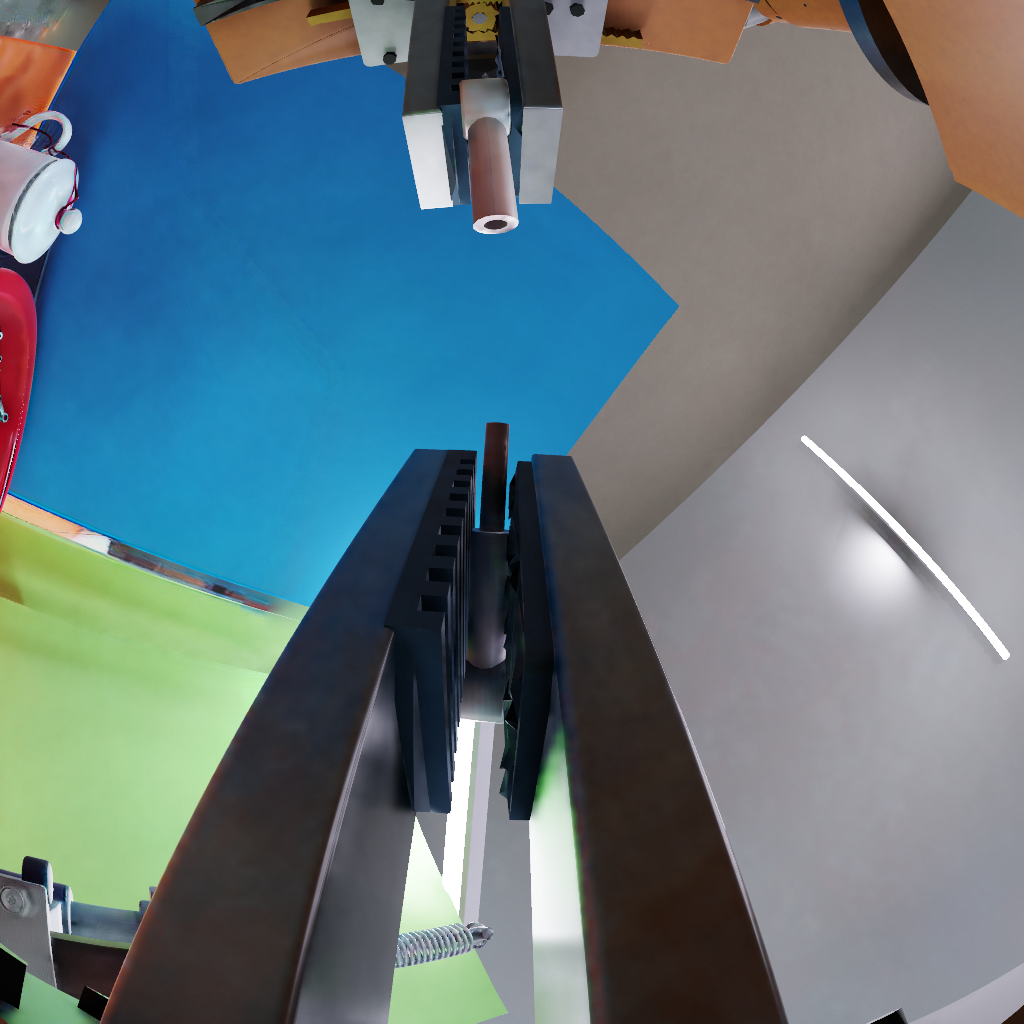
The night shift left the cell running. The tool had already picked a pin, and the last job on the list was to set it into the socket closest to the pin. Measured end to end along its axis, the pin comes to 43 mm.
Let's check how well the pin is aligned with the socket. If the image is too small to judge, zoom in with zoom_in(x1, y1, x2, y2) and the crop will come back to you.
zoom_in(260, 120, 830, 690)
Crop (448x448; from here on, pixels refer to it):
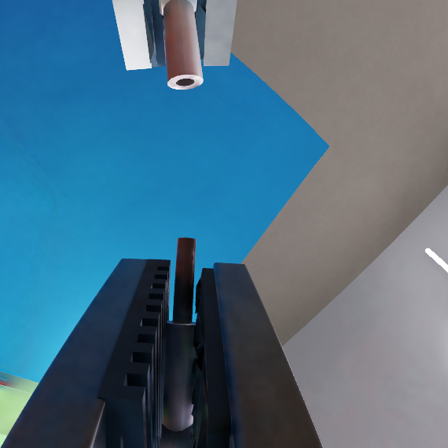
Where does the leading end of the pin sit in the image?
(186, 237)
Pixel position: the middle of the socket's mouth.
(185, 81)
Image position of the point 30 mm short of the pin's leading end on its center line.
(178, 406)
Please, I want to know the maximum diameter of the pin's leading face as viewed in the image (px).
19 px
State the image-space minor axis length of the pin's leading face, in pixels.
2 px
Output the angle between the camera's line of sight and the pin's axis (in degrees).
84°
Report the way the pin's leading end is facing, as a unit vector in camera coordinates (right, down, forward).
[0.06, -1.00, -0.07]
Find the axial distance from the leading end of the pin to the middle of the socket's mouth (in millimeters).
28.6 mm
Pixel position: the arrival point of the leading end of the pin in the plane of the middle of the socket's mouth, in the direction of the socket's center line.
(180, 87)
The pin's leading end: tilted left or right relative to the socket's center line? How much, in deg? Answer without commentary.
Right, 6°
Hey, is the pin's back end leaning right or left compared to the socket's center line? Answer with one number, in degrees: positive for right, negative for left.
-6
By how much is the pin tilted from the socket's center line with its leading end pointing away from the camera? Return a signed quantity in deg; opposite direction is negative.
1
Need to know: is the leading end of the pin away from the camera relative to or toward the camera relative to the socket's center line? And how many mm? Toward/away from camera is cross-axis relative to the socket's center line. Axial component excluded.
Away, 2.1 mm
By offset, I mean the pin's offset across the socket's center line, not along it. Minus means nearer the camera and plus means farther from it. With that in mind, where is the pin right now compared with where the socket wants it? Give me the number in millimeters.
+2.1 mm
